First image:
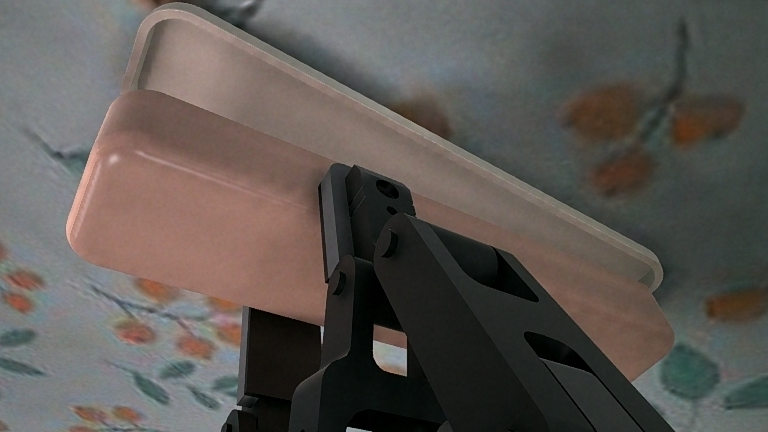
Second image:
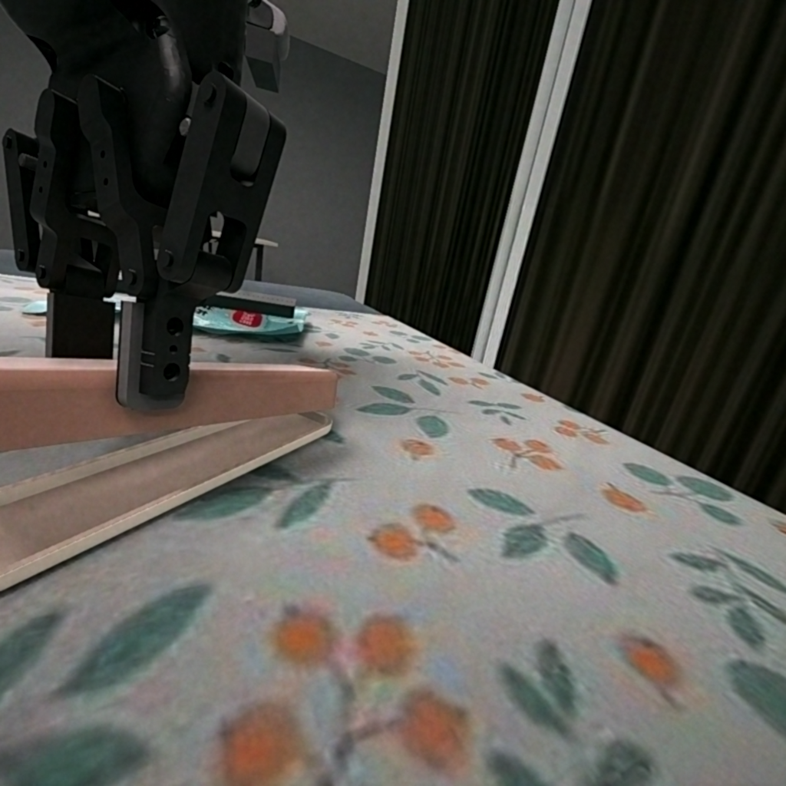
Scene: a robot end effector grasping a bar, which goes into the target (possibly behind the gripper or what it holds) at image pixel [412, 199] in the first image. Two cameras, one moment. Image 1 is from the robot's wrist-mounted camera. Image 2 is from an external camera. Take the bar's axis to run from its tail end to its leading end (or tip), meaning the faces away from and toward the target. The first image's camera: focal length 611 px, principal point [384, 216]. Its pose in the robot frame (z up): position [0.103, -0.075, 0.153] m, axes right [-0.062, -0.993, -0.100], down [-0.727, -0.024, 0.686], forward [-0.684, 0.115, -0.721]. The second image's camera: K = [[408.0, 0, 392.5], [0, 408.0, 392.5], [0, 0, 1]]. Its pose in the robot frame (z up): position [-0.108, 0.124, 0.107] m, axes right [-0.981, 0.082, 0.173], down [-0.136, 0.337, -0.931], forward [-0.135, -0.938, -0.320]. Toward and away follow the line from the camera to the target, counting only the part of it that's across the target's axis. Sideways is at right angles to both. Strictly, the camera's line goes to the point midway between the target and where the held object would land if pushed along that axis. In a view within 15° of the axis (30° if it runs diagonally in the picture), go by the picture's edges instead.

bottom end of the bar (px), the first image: [411, 252]
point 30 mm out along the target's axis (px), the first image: [406, 264]
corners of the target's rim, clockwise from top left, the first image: [157, 3], [668, 274], [584, 331], [123, 114]
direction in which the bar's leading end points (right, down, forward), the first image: [-0.12, -0.65, 0.75]
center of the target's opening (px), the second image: [181, 458]
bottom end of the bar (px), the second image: [188, 415]
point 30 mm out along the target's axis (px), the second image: [181, 401]
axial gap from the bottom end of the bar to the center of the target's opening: 22.7 mm
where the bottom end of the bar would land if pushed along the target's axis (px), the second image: [187, 457]
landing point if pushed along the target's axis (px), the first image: [415, 205]

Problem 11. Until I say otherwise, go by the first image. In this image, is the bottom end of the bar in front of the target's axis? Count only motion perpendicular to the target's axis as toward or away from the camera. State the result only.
no

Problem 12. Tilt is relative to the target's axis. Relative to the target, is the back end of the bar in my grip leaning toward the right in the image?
Yes

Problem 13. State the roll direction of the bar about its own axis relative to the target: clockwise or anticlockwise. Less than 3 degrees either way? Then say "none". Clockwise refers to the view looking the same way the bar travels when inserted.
none

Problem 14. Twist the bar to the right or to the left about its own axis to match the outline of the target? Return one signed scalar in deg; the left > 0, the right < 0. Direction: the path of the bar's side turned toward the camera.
+1

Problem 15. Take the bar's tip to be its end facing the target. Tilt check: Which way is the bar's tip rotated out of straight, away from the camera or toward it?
The tip is rotated 3° away from the camera.

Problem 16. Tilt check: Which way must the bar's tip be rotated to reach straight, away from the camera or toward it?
The tip must be rotated 3° toward the camera.

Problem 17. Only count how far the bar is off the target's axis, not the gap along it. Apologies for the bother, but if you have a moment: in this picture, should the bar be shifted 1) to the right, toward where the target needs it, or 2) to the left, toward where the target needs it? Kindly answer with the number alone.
2

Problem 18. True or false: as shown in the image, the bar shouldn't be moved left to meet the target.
False
